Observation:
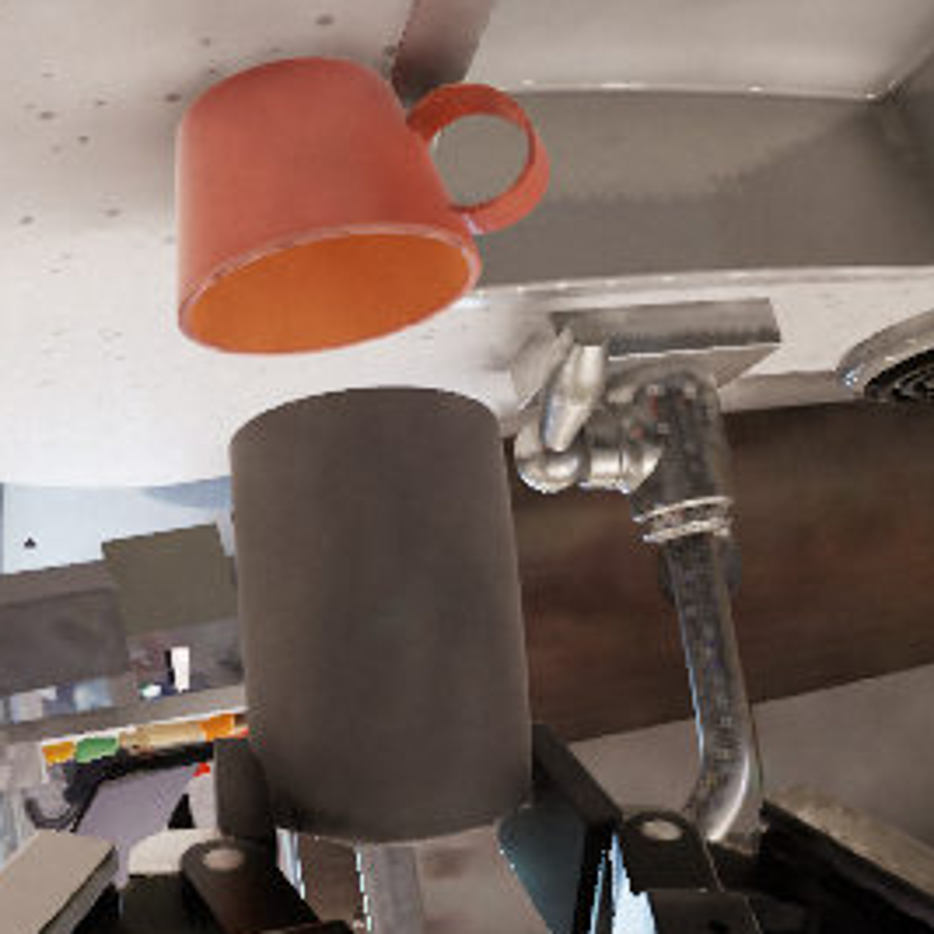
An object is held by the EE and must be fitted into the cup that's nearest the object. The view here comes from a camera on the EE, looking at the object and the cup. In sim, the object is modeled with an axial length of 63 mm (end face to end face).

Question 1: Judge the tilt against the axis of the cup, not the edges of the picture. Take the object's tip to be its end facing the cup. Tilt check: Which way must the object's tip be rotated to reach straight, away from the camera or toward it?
The tip must be rotated 5° toward the camera.

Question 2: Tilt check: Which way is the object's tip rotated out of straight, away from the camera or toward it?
The tip is rotated 5° away from the camera.

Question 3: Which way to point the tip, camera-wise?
Toward the camera.

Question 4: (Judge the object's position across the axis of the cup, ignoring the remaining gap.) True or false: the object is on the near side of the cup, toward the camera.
True

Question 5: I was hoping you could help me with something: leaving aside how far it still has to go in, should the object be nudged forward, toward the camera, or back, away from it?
back

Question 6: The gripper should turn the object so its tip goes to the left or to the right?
So the tip goes to the left.

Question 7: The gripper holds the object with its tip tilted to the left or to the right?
The tip is tilted to the right.
